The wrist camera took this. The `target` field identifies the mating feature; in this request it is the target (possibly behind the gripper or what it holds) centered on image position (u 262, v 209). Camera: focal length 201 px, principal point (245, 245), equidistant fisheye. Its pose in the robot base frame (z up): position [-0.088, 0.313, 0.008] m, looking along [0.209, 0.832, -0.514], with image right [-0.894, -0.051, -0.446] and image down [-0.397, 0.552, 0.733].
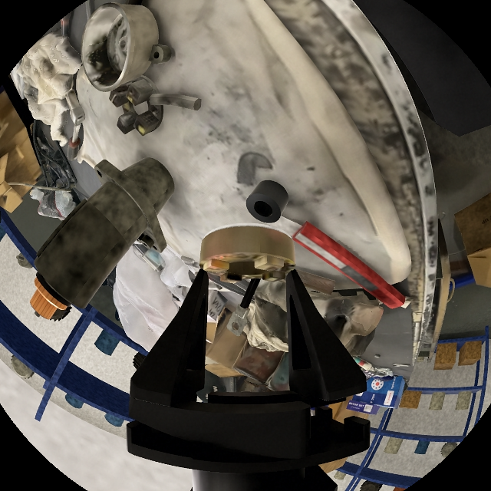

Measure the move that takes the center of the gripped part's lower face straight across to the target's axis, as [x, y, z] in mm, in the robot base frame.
[3.6, 0.3, 0.0]
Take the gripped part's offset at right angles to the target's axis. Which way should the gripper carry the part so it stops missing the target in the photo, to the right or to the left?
It should carry it to the left.
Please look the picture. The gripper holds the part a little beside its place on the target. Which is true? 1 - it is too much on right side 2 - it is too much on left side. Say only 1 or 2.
1
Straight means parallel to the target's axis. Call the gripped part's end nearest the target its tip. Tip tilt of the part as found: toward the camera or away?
As found, the tip is tilted 5.3° toward the camera.
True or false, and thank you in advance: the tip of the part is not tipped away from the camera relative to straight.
True
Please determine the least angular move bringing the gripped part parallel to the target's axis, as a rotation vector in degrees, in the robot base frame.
[12, 26, 0]
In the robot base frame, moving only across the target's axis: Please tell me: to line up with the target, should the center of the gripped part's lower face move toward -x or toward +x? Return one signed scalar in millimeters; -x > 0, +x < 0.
-3.6
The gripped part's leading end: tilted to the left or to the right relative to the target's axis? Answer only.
Left
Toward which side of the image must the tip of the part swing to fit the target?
Right
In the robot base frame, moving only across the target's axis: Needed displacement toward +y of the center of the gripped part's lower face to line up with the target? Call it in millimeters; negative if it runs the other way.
0.3
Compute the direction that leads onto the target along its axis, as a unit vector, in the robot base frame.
[0.00, 0.00, -1.00]
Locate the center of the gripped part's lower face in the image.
(247, 244)
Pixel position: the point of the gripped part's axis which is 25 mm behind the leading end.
(247, 286)
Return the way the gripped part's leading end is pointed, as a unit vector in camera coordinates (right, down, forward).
[0.01, -0.93, 0.38]
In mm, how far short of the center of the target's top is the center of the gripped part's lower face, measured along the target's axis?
31.0 mm
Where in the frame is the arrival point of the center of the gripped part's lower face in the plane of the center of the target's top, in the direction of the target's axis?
(267, 210)
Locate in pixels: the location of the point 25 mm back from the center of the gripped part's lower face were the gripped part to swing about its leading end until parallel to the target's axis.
(227, 278)
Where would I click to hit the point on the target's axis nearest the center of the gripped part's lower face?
(242, 242)
